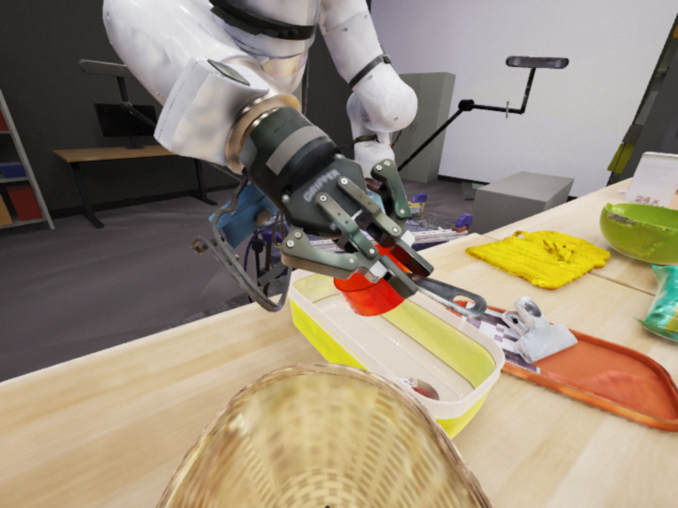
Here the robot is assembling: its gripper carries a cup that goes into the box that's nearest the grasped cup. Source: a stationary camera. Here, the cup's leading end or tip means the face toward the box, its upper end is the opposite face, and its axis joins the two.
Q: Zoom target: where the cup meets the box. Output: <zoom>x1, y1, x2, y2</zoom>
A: <zoom>170, 98, 580, 508</zoom>
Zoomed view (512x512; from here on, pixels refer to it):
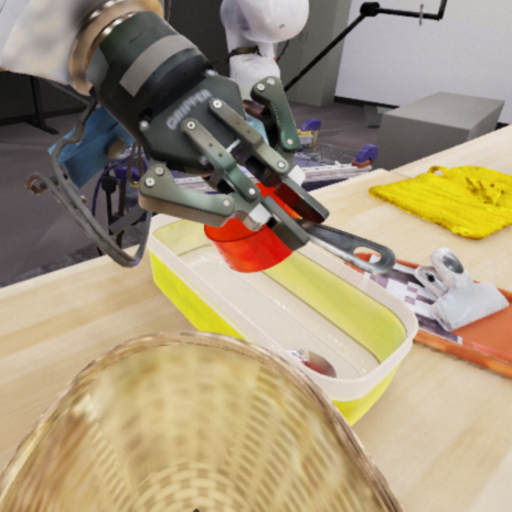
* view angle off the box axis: 55°
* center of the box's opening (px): (260, 261)
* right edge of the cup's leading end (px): (304, 230)
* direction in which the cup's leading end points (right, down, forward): [0.47, 0.77, 0.43]
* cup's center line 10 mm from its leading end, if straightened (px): (264, 231)
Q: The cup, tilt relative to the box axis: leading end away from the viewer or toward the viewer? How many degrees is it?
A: 10° away
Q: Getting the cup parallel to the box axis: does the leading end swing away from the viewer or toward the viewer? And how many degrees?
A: 10° toward
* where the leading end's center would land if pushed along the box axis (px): (260, 261)
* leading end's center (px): (262, 241)
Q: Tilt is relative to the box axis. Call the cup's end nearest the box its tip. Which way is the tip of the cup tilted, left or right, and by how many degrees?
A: Right, 29 degrees
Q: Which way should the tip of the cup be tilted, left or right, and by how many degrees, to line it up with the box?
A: Left, 29 degrees
